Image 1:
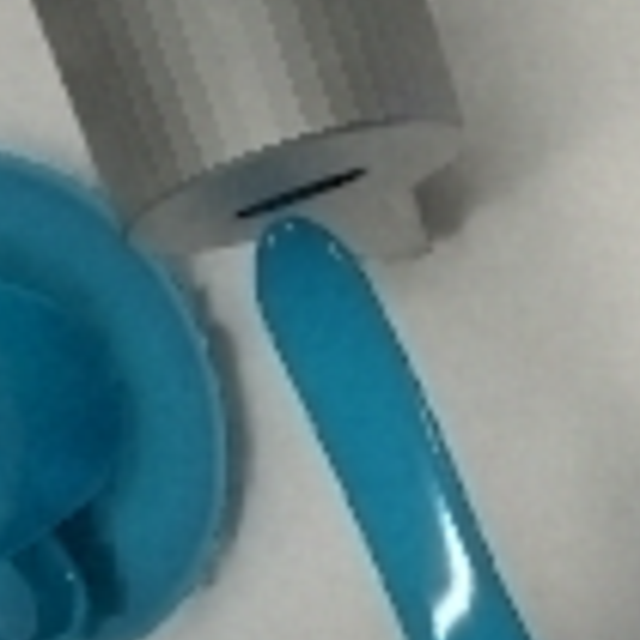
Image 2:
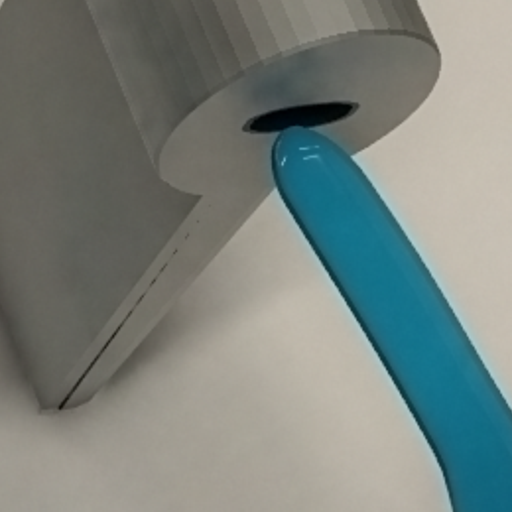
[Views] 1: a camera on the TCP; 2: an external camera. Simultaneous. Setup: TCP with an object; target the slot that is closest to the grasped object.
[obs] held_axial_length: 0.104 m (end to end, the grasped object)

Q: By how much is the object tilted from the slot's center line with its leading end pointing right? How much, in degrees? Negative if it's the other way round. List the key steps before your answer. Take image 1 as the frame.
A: Leading end at [280, 222]
30 mm back along its center line: [401, 492]
If it were straight, that would be at [378, 500]
The difference has a component of 25.2 px right
At about 9.45 px/mm, that's 25.2 / 9.45 = 2.7 mm
Its rear end leans asin(2.7 / 30) = 5° that way, so its leading end points left
=> -5
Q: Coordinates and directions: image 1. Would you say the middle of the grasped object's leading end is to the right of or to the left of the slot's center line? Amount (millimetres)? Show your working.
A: Leading end at [280, 222], slot at [300, 194]
Gap along the axis ≈ 2.0 mm
Pushed straight in, it lands at [273, 202]
Its miss has a component of 28.4 px left
Scale that way ≈ 9.9 px/mm
Offset = 28.4 / 9.9 = 2.9 mm
=> left, 2.9 mm
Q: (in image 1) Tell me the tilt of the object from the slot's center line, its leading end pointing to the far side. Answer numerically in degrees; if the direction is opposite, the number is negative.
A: 6
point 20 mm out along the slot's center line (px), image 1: [366, 385]
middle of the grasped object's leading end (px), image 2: [289, 131]
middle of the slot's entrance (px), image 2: [301, 117]
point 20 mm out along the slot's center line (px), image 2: [364, 263]
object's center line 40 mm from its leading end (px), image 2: [461, 410]
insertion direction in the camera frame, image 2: [-0.40, -0.85, 0.35]
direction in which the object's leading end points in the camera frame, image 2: [-0.52, -0.79, 0.33]
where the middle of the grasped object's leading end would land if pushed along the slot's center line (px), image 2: [283, 116]
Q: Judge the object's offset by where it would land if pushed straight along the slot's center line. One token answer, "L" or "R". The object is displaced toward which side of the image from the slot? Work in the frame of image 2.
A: L
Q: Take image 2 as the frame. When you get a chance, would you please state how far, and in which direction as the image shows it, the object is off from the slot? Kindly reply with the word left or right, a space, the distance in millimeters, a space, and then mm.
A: left 1.9 mm
